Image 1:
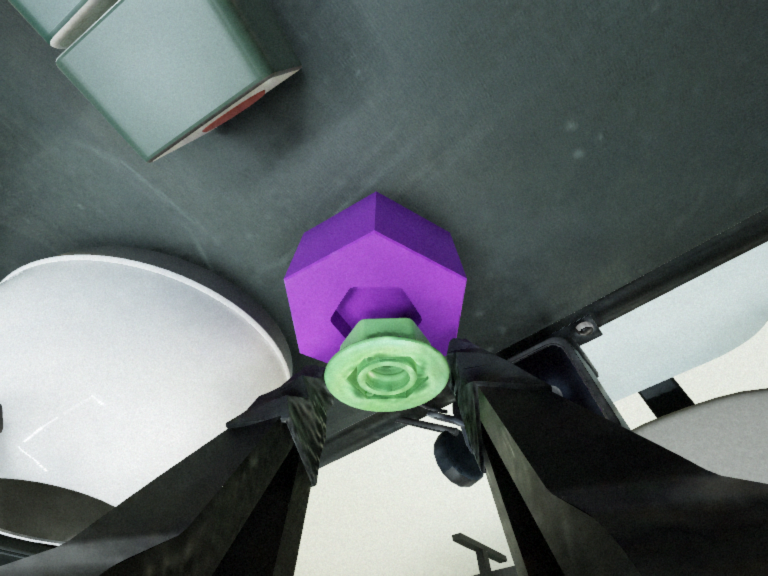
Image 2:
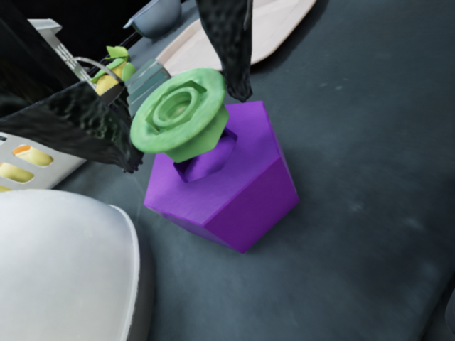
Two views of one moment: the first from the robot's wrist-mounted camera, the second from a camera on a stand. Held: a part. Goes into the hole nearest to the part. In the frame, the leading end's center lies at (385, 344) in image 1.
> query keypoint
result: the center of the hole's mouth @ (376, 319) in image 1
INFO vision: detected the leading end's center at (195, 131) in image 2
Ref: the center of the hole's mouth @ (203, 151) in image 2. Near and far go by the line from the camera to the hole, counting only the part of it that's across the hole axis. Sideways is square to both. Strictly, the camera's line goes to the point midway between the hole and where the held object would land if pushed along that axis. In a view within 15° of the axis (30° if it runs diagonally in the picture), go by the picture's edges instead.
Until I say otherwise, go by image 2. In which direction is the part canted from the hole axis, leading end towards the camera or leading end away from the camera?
Away
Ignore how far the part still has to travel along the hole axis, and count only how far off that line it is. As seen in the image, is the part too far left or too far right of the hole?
Too far right
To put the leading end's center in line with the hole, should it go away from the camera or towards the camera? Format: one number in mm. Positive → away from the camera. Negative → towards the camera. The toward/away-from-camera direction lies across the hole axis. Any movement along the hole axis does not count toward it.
2
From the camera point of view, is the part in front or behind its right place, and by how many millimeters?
In front, 2 mm
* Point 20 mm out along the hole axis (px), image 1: (374, 367)
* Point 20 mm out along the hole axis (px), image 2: (171, 113)
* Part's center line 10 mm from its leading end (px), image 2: (178, 111)
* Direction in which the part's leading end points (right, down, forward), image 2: [0.41, 0.49, 0.77]
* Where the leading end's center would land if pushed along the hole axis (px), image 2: (210, 149)
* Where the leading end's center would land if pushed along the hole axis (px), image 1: (385, 321)
